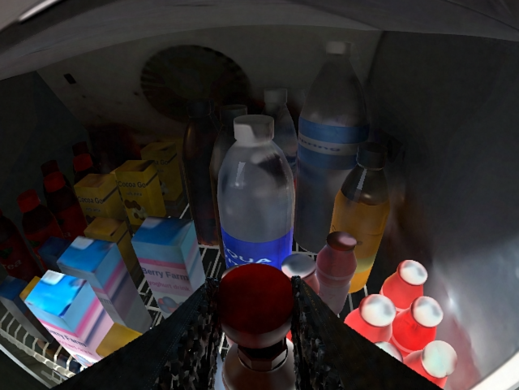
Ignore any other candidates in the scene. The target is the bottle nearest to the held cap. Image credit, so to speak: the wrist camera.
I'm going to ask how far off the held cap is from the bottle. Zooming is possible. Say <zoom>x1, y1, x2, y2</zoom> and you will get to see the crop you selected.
<zoom>190, 230, 350, 390</zoom>
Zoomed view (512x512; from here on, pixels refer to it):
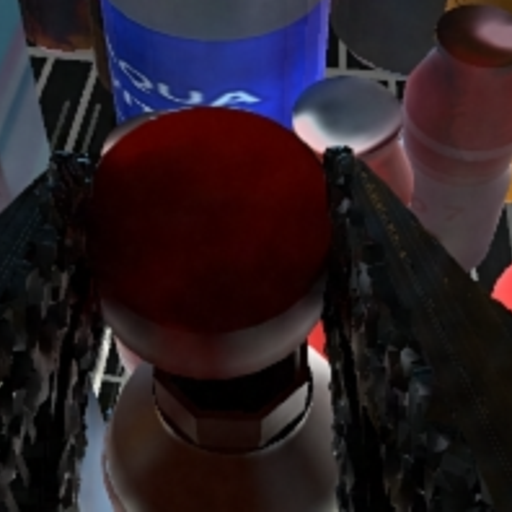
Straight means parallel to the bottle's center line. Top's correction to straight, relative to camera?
11.8° away from the camera.
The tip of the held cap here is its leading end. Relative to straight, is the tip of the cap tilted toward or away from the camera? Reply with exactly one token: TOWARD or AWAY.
AWAY
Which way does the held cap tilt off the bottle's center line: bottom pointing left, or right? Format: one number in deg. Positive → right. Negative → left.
-0.1
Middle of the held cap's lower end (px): (212, 263)
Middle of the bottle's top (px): (231, 351)
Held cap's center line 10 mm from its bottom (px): (210, 231)
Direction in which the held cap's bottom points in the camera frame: [0.01, 0.74, 0.68]
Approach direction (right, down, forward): [0.02, 0.86, 0.51]
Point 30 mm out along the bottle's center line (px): (228, 240)
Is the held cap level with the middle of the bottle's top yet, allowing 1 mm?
No
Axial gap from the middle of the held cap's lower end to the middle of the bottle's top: 28 mm
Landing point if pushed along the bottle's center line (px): (216, 362)
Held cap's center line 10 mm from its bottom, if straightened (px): (209, 216)
